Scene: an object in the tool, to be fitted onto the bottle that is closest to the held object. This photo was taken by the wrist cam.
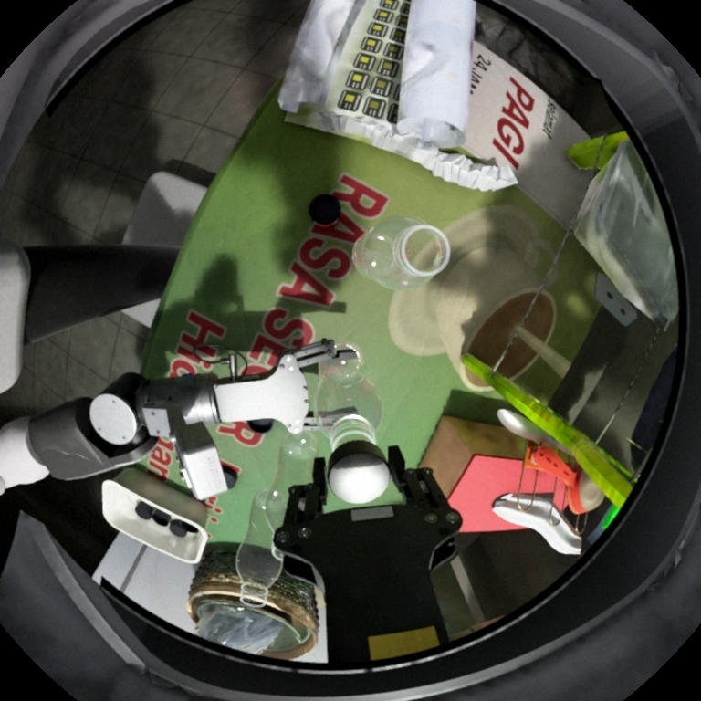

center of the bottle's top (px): [354, 450]
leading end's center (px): [357, 465]
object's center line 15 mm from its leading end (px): [359, 477]
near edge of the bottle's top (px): [351, 431]
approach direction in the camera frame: [-0.07, -0.28, 0.96]
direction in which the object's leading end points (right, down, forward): [-0.06, -0.14, 0.99]
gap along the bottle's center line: 21 mm
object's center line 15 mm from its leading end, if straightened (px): [359, 479]
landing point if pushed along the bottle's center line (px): [354, 448]

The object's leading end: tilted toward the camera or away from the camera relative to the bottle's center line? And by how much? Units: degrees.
away, 8.4 degrees

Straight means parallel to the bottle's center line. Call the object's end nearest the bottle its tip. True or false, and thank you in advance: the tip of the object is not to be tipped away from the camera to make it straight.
True

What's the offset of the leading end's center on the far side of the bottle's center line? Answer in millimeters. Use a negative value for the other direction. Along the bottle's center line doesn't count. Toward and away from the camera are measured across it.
-2

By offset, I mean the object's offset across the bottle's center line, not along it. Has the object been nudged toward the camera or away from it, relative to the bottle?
Toward it
